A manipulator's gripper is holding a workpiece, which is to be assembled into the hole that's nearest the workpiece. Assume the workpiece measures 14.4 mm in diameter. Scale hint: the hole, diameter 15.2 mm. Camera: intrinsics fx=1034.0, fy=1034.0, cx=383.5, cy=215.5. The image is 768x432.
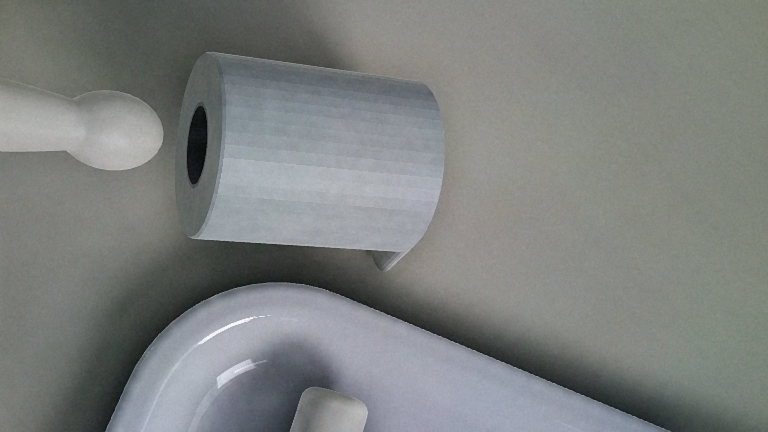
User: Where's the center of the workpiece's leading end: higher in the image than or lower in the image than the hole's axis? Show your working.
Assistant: Leading end at [159, 137], hole at [196, 145]
Gap along the axis ≈ 7.8 mm
Pushed straight in, it lands at [200, 141]
Its miss has a component of 4.0 px toward the top of the picture
Scale that way ≈ 5.23 px/mm
Offset = 4.0 / 5.23 = 0.8 mm
So: Higher
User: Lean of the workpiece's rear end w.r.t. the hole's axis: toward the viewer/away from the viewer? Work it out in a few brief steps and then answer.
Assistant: If it were straight, the workpiece would be seen about 78° from end-on
It's seen about 62° from end-on
Its rear end leans 78 - 62 = 16° toward the viewer, so its leading end points away from the viewer
So: Toward
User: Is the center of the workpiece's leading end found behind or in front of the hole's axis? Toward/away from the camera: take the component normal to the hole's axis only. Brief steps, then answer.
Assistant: Leading end at [159, 137], hole at [196, 145]
Gap along the axis ≈ 7.8 mm
Pushed straight in, it lands at [200, 141]
Its miss has a component of 3.4 px toward the viewer
Scale that way ≈ 1.27 px/mm
Offset = 3.4 / 1.27 = 2.7 mm
So: In front
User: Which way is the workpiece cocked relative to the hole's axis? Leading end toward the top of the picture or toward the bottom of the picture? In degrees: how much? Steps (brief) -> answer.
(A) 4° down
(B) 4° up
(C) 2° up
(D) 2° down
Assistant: Leading end at [159, 137]
20 mm back along its center line: [57, 123]
If it were straight, that would be at [48, 125]
The difference has a component of 3.6 px toward the top of the picture
At about 5.66 px/mm, that's 3.6 / 5.66 = 0.6 mm
Its rear end leans asin(0.6 / 20) = 2° that way, so its leading end points toward the bottom of the picture
So: D
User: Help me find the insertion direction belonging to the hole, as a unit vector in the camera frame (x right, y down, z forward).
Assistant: [0.91, 0.07, 0.41]
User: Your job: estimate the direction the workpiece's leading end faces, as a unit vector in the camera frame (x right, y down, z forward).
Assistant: [0.75, 0.07, 0.65]
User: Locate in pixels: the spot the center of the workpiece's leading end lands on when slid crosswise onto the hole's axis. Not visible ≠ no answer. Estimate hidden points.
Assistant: [156, 141]
